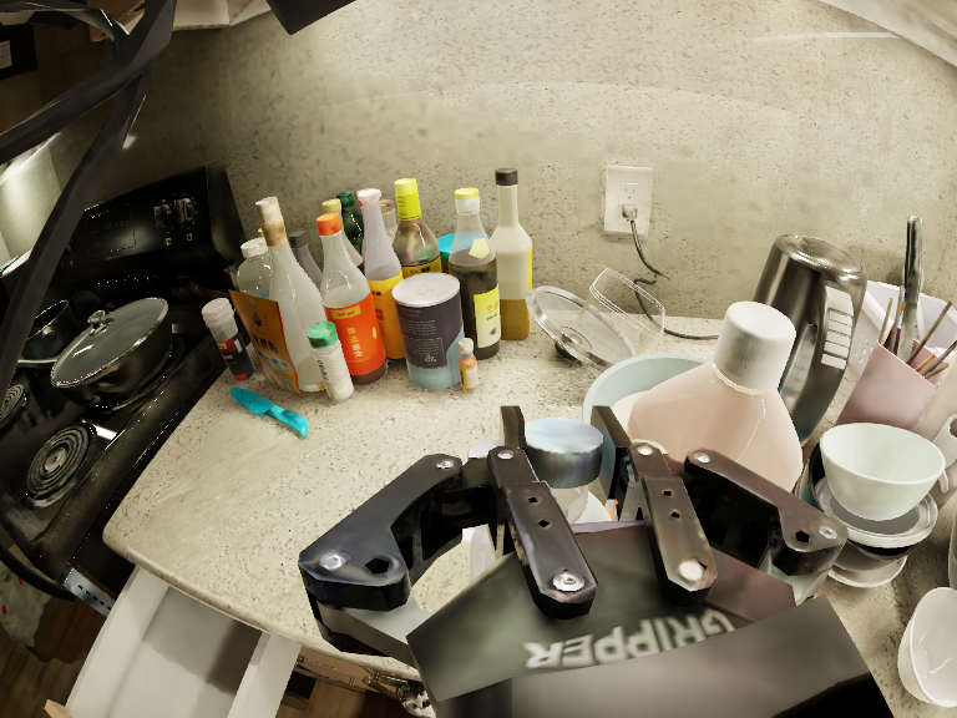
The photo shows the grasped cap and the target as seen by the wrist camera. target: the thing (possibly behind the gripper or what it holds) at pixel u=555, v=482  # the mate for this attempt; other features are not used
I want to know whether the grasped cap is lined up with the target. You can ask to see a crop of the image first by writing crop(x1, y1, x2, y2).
crop(530, 400, 660, 530)
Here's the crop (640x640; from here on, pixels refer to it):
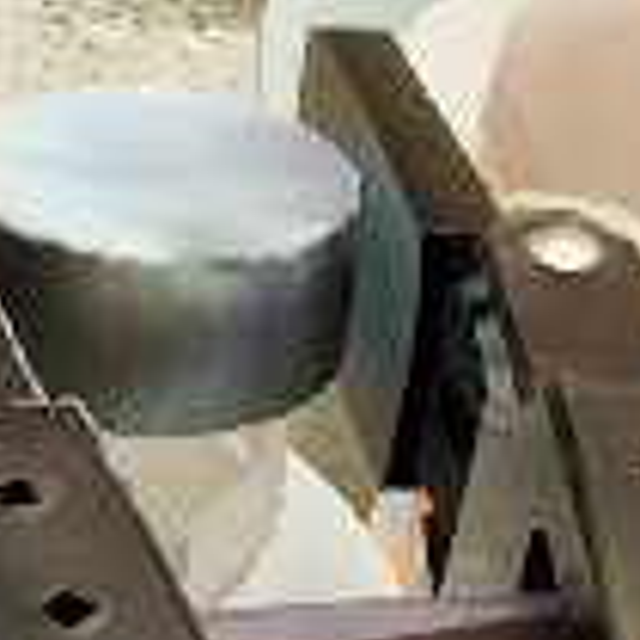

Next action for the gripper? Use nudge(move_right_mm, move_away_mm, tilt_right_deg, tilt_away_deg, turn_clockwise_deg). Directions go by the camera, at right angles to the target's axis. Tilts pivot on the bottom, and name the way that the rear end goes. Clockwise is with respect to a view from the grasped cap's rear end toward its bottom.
nudge(0.0, -2.3, 0, -23, 0)
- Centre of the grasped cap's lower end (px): [136, 331]
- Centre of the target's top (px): [128, 408]
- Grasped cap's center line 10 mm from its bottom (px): [148, 214]
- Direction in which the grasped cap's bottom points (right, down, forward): [-0.02, 0.97, 0.24]
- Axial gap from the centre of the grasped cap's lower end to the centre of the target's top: 6.8 mm
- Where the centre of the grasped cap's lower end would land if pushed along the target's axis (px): [130, 384]
